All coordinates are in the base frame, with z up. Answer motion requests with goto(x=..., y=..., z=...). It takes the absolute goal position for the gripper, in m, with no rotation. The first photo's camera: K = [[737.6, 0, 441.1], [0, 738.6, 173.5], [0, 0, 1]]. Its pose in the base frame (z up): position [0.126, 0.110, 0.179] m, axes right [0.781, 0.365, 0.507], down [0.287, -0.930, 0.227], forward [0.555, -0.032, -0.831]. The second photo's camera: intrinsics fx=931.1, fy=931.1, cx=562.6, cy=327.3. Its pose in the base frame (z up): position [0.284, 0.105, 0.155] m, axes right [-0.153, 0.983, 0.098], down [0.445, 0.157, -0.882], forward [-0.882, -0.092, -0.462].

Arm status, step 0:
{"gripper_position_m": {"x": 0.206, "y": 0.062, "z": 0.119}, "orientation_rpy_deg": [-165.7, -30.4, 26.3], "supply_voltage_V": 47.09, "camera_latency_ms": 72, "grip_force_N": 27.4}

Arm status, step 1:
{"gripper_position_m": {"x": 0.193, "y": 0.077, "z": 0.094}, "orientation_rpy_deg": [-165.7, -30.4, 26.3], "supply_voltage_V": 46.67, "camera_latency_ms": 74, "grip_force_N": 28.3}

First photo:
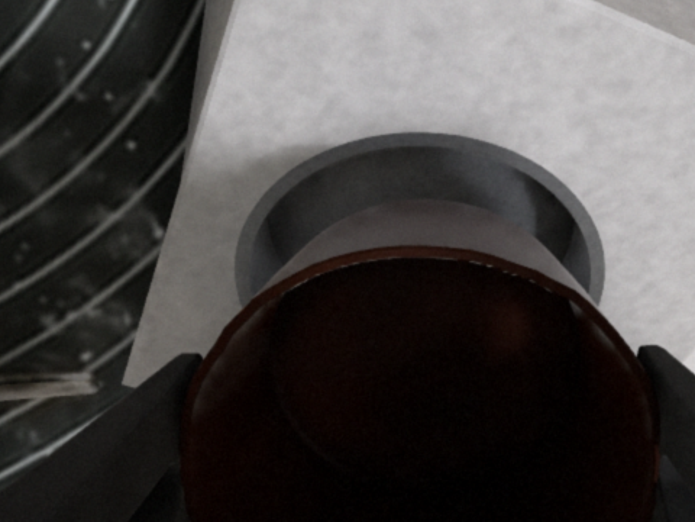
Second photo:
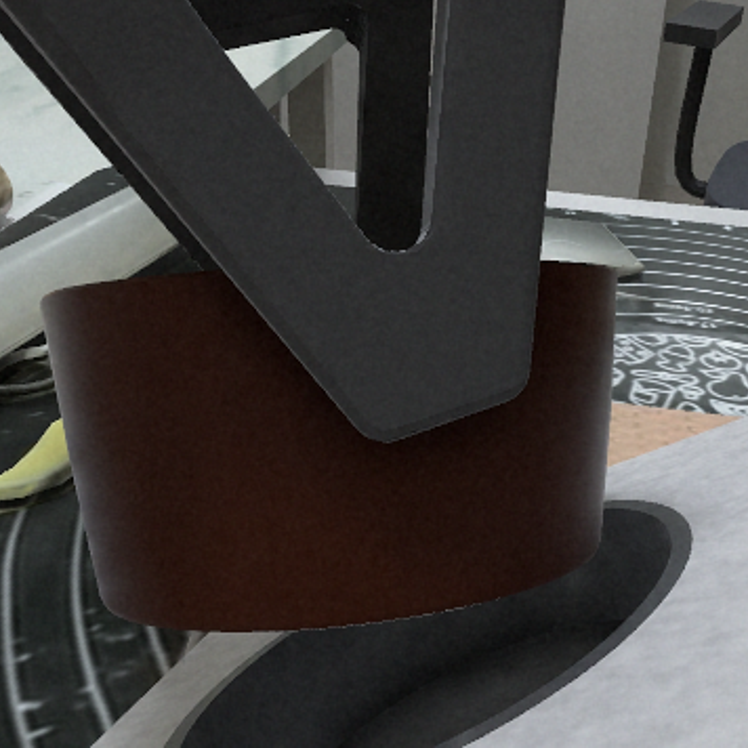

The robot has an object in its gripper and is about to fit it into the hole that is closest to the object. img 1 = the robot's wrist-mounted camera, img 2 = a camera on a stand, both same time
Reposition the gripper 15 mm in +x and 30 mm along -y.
goto(x=0.208, y=0.047, z=0.094)
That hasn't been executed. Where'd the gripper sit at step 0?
{"x": 0.206, "y": 0.062, "z": 0.119}
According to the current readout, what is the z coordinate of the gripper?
0.094 m
